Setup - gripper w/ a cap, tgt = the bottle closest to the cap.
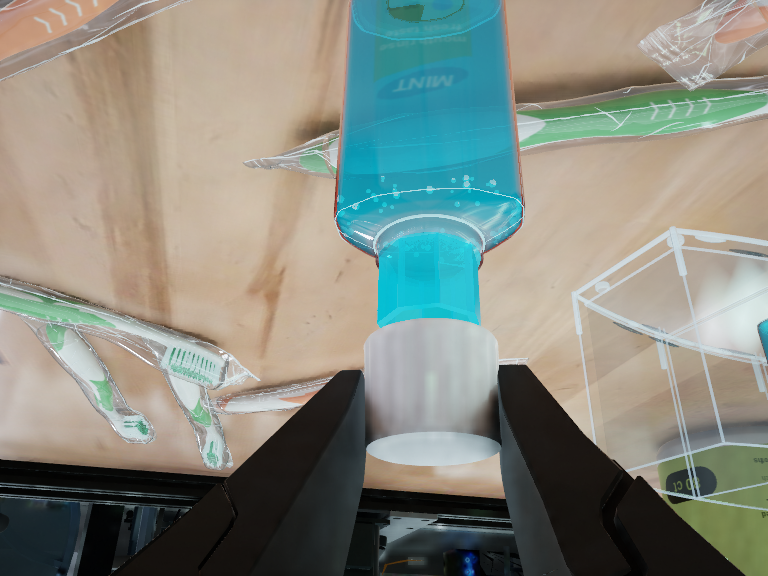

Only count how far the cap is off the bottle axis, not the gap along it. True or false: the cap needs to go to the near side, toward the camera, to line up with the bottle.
True
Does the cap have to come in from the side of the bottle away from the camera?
Yes
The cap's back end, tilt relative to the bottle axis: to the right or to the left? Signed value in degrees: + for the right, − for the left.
1
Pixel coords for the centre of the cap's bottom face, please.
(430, 345)
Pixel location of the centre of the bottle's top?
(429, 327)
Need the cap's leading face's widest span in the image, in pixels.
134 px
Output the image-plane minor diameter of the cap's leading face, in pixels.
52 px
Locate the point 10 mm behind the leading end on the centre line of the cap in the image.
(431, 401)
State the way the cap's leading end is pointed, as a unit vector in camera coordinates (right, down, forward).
[0.01, -0.88, 0.47]
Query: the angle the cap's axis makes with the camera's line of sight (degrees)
67 degrees
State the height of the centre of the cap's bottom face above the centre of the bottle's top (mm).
2.4 mm
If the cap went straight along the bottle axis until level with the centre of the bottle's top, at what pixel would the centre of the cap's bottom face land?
(430, 333)
